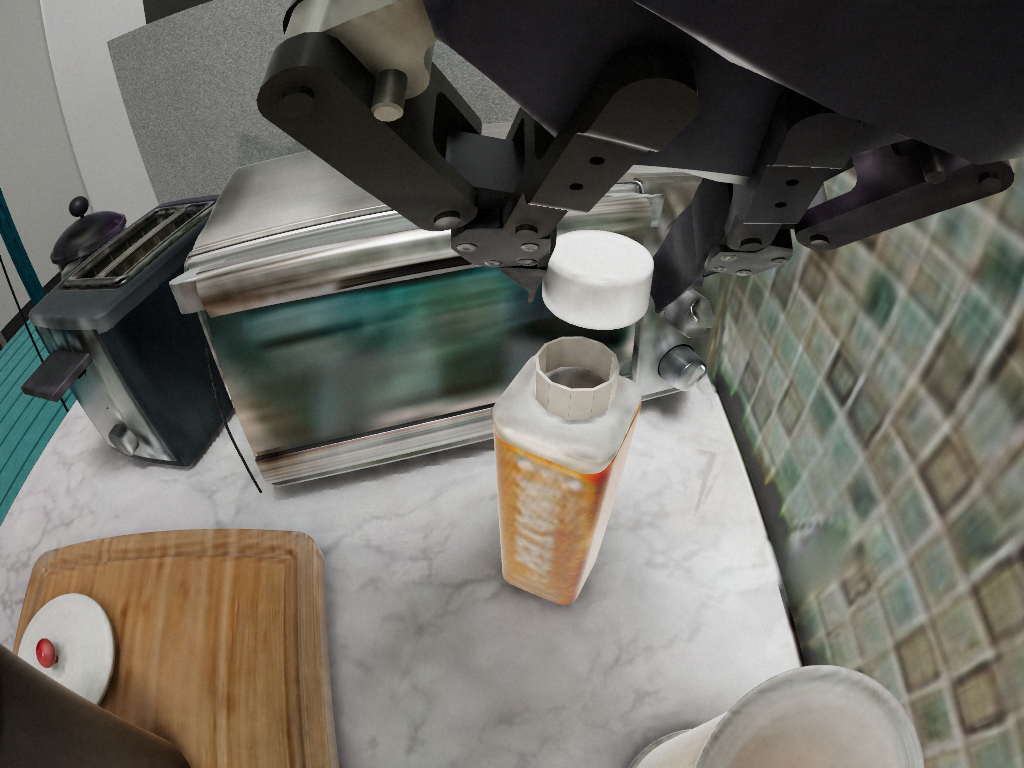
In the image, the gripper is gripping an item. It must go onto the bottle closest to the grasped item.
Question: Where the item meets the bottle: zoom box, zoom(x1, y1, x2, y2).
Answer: zoom(480, 240, 690, 450)
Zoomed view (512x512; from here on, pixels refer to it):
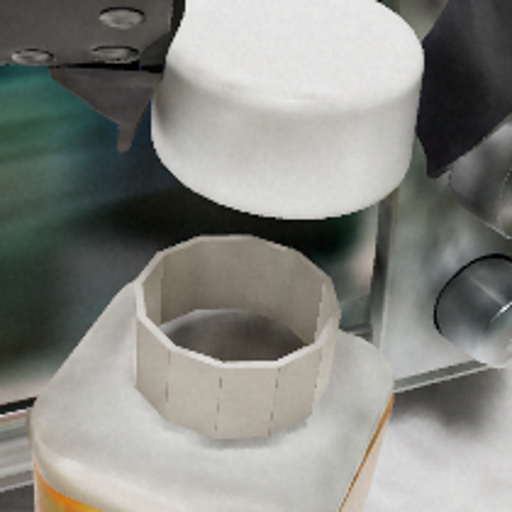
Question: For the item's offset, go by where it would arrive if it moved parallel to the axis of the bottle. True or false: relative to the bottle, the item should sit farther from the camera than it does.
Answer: False
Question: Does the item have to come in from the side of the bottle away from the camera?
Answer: Yes
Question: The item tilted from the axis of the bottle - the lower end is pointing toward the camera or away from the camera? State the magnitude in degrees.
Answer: 0°
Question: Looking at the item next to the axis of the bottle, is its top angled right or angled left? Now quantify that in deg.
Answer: Right, 1°
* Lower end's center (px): [280, 144]
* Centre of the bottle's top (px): [237, 298]
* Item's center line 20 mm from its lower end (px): [293, 35]
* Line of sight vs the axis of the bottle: 50°
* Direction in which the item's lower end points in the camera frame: [0.00, 0.73, 0.69]
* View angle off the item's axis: 57°
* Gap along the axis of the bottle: 32 mm
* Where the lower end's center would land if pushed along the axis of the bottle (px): [263, 294]
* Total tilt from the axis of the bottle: 1°
